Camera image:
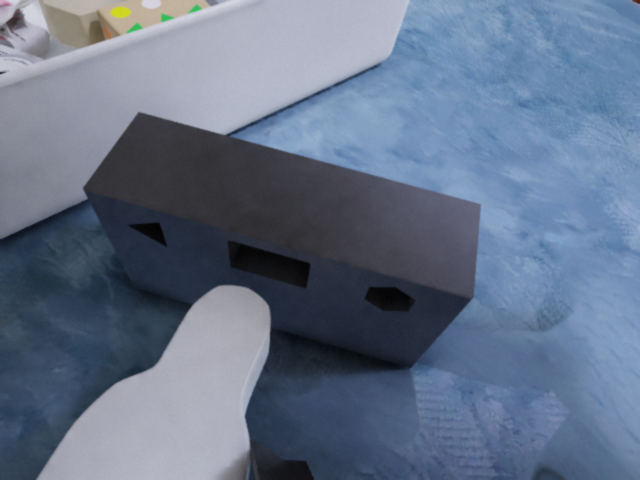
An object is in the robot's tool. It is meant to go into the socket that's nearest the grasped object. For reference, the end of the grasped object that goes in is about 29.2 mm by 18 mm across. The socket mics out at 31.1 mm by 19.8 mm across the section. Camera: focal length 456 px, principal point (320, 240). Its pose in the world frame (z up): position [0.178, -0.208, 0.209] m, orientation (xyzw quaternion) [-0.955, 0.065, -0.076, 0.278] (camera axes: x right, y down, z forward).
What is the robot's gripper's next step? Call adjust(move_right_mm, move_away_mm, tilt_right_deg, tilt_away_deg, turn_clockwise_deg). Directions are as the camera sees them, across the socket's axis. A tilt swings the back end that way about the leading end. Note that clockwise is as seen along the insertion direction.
adjust(2.6, -7.5, 6, 2, 1)
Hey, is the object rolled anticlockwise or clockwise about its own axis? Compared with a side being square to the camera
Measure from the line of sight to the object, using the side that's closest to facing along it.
anticlockwise
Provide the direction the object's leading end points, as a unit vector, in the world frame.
[0.50, 0.86, -0.05]
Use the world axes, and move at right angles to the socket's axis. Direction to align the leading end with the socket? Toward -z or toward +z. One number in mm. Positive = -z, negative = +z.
-6.9
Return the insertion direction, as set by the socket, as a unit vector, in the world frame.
[0.41, 0.91, 0.00]
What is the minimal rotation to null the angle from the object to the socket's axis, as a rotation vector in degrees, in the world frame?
[3, -1, 6]
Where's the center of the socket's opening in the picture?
(268, 265)
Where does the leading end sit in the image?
(247, 298)
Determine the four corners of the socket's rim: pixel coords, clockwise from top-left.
(227, 239), (310, 263), (306, 288), (230, 267)
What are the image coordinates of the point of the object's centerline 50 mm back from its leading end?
(177, 430)
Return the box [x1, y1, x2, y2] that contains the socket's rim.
[227, 239, 310, 288]
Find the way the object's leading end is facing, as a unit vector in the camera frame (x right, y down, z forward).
[0.34, -0.74, 0.58]
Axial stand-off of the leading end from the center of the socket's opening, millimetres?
12.2 mm
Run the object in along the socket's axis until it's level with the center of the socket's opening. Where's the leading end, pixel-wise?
(258, 271)
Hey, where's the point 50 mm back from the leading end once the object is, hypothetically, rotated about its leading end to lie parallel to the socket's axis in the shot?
(193, 437)
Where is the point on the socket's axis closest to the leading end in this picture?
(257, 293)
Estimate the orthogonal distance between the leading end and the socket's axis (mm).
8.0 mm
